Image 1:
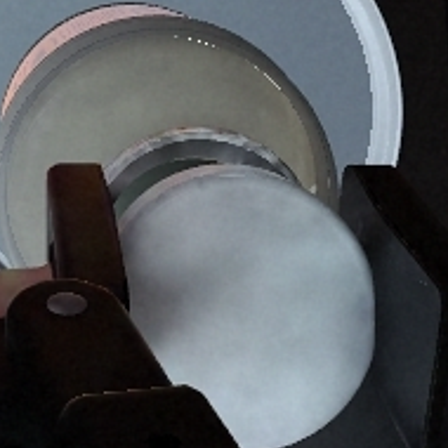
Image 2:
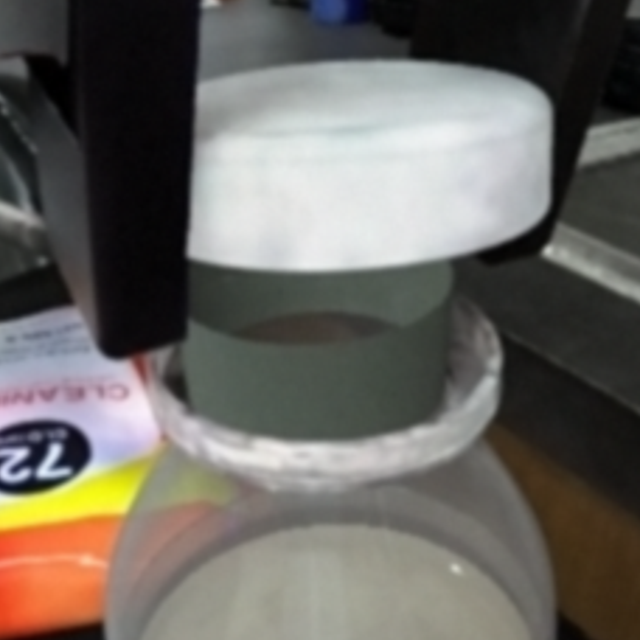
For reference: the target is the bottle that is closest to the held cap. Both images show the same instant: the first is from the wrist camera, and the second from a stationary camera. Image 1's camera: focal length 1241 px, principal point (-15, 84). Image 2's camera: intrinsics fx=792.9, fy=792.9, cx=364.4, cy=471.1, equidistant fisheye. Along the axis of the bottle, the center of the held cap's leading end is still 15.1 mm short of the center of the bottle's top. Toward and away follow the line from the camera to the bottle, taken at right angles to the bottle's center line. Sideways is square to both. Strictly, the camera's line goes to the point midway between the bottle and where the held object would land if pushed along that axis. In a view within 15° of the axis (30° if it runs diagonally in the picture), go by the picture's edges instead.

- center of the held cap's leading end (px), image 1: (227, 299)
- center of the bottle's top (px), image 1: (202, 254)
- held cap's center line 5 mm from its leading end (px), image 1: (233, 307)
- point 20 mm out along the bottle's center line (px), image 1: (224, 291)
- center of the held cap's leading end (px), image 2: (342, 194)
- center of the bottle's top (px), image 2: (322, 334)
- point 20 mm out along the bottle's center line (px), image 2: (315, 137)
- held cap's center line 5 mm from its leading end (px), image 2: (338, 139)
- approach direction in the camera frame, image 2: [0.01, 0.75, 0.66]
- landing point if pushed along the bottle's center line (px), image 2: (345, 341)
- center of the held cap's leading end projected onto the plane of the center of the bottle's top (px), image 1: (210, 270)

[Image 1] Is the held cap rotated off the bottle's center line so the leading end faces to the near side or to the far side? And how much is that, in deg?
far side, 4 degrees

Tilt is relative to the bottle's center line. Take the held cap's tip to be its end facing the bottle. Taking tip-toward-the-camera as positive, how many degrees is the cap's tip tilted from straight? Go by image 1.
-4 degrees

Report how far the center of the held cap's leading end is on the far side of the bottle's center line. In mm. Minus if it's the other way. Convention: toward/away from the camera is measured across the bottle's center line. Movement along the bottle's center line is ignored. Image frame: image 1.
3

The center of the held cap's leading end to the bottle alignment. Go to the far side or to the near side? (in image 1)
near side
